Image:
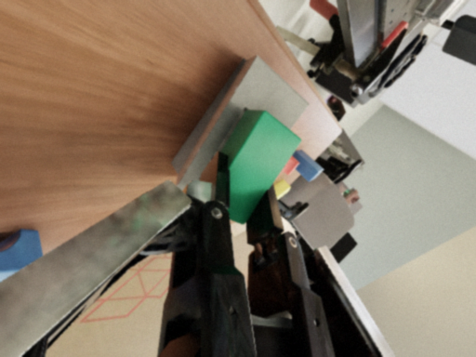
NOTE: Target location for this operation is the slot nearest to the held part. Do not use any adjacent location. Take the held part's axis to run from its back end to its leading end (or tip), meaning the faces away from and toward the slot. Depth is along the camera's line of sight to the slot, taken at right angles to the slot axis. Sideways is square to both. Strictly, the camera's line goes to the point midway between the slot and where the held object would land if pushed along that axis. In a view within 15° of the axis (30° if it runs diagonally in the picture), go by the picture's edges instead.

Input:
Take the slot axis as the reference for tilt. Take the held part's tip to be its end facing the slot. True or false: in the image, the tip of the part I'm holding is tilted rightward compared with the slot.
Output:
False
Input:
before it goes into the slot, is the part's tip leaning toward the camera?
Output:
no
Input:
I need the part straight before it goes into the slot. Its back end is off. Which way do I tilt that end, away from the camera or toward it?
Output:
Away from the camera.
